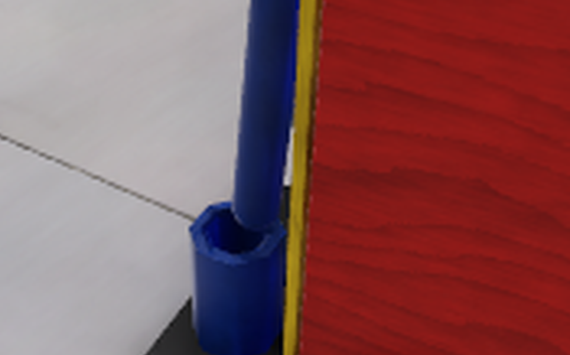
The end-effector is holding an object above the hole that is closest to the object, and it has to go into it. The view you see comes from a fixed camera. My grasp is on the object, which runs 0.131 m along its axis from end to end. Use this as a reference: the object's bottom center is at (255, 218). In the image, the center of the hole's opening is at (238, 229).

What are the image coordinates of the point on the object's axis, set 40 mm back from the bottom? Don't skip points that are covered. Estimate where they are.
(274, 55)
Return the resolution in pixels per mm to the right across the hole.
5.1
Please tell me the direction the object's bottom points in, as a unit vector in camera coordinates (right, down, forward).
[-0.21, 0.75, 0.63]
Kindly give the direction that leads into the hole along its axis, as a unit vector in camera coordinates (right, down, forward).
[-0.13, 0.79, 0.60]
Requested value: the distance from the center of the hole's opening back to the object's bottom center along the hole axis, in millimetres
3.9 mm
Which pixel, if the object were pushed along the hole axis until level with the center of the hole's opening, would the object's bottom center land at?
(254, 232)
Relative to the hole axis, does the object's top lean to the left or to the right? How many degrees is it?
right, 3.9°
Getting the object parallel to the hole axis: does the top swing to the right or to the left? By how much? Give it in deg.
left, 3.9°
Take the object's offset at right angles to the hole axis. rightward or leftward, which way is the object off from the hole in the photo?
rightward
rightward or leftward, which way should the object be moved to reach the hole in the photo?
leftward
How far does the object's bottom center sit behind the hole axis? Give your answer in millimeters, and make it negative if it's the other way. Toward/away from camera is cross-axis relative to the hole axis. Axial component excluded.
-0.9
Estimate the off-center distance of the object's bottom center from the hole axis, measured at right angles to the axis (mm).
3.4 mm
